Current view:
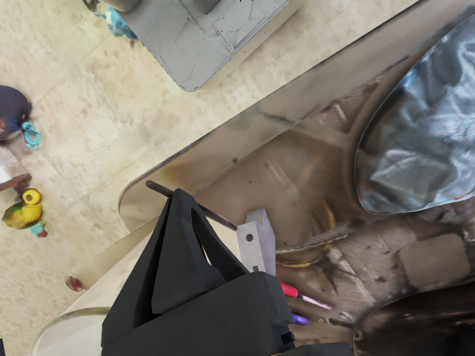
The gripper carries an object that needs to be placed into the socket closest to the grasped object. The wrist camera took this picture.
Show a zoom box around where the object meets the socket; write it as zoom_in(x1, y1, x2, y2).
zoom_in(200, 170, 300, 270)
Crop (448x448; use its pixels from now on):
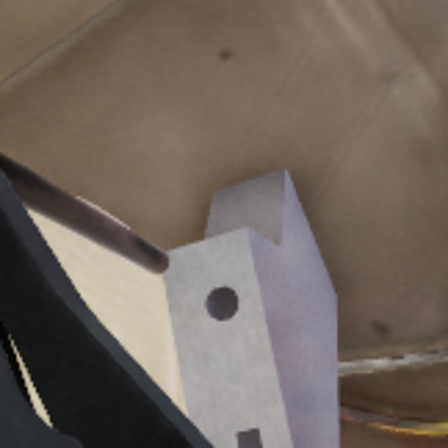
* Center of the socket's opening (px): (222, 303)
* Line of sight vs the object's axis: 32°
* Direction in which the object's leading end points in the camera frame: [0.47, 0.41, 0.78]
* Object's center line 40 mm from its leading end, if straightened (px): (62, 217)
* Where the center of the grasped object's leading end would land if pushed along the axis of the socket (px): (195, 280)

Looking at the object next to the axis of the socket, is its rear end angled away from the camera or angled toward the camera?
Away

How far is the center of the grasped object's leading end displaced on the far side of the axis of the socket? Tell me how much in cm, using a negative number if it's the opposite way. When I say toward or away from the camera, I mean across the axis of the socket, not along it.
0.73

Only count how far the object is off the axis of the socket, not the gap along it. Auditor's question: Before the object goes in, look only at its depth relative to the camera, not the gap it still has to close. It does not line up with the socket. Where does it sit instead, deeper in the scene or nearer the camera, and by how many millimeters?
Deeper in the scene, 7.3 mm
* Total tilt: 6°
